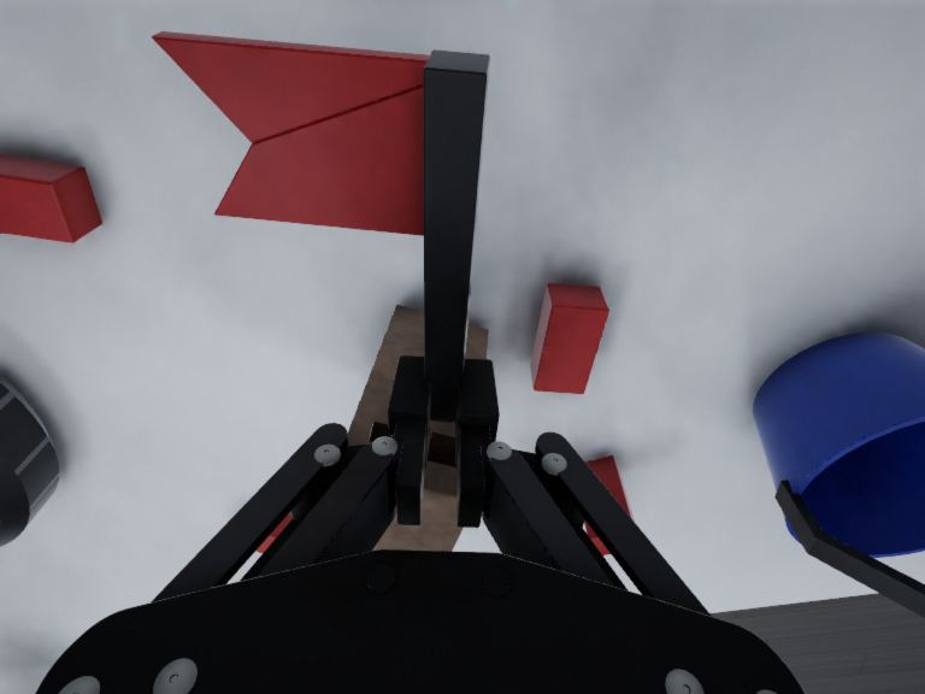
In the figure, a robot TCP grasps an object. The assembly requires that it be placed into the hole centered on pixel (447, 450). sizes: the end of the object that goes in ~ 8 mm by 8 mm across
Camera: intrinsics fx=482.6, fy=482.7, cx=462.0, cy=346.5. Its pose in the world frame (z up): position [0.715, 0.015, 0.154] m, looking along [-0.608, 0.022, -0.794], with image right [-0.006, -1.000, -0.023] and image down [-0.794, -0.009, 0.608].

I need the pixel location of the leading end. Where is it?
[443, 412]
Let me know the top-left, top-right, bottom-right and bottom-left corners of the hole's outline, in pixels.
[432, 431], [467, 440], [464, 469], [426, 460]
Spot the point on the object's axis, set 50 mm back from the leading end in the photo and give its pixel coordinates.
[450, 234]
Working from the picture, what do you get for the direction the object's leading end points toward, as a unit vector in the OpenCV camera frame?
[-0.05, 0.69, 0.72]
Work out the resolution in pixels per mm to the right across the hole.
3.6
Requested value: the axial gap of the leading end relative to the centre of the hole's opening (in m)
0.019 m
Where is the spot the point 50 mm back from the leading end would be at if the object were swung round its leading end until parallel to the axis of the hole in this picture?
[508, 223]
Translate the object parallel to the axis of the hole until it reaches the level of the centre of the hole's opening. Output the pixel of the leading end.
[426, 462]
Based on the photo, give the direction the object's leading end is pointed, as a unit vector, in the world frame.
[-0.99, 0.06, -0.15]
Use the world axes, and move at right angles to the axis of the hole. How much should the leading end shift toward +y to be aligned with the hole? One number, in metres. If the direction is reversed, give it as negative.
-0.005
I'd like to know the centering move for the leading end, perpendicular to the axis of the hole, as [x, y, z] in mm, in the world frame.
[-1.5, -5.4, -5.6]
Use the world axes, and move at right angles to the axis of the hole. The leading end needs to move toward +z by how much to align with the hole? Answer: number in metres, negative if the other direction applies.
-0.006
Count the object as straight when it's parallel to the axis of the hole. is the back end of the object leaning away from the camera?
no
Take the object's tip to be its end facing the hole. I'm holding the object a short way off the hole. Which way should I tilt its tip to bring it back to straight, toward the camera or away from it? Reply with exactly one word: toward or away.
toward
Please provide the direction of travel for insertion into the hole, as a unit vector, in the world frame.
[-0.96, 0.26, 0.00]
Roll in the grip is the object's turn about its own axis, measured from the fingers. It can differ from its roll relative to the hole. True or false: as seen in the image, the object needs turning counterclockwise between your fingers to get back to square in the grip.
True
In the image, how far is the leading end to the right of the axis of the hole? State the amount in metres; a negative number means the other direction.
-0.004
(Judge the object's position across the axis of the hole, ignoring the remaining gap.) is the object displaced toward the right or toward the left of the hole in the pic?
toward the left
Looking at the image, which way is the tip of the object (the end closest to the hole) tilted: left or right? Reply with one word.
right
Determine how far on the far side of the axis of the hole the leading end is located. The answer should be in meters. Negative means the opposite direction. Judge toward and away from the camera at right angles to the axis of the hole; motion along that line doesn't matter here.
-0.007
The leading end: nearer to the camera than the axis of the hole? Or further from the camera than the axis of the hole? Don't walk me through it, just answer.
nearer
